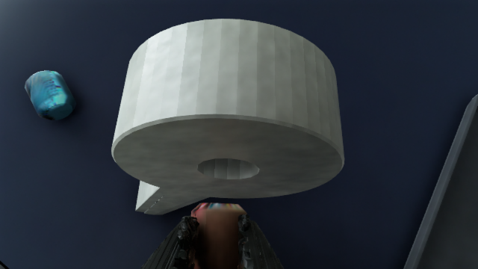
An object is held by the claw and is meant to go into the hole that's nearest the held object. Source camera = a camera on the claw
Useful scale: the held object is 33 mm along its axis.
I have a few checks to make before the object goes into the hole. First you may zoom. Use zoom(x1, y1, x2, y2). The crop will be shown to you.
zoom(150, 79, 340, 269)
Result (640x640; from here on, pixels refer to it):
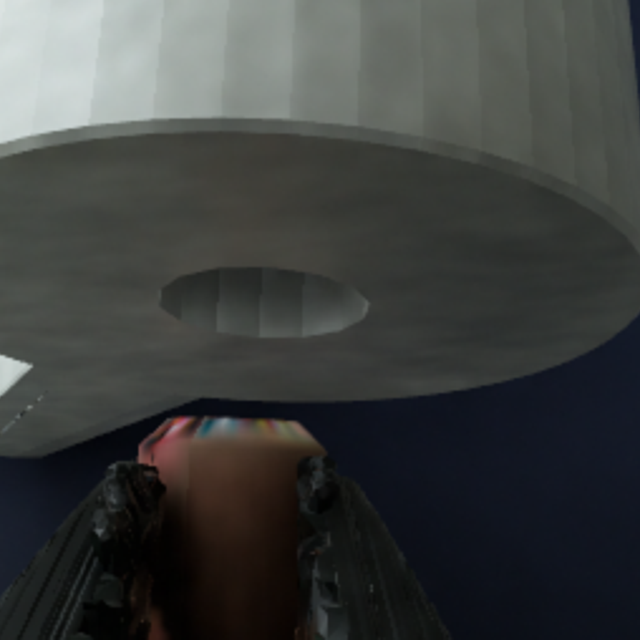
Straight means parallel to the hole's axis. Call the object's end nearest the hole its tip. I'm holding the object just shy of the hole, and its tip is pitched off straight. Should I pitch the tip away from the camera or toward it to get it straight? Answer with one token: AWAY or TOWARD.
AWAY
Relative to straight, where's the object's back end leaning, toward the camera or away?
It's leaning away from the camera.
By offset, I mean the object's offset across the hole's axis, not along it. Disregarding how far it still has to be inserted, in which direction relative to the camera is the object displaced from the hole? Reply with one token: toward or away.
away
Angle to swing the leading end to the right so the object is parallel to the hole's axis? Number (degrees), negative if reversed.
+1
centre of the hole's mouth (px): (263, 305)
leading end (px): (234, 420)
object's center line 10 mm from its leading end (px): (229, 541)
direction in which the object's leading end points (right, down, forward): [0.03, -0.97, 0.25]
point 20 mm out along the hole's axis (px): (251, 557)
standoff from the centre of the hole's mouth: 7.5 mm
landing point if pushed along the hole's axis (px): (239, 337)
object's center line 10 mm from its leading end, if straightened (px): (227, 540)
